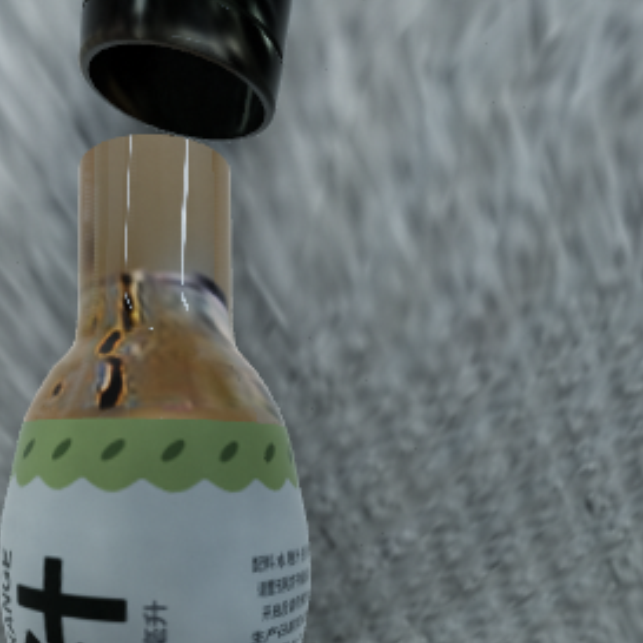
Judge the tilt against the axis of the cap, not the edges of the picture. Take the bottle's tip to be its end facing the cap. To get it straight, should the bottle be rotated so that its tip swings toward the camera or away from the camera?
Toward the camera
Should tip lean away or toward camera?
toward
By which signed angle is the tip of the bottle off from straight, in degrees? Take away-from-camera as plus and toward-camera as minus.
+6°
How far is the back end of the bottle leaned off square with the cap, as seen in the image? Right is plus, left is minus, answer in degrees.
9°
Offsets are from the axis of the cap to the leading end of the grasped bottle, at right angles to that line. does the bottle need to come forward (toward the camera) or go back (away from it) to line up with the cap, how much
forward, 2.7 mm
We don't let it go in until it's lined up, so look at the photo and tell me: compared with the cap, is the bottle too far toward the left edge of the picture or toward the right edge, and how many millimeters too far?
Toward the left edge, 2.3 mm
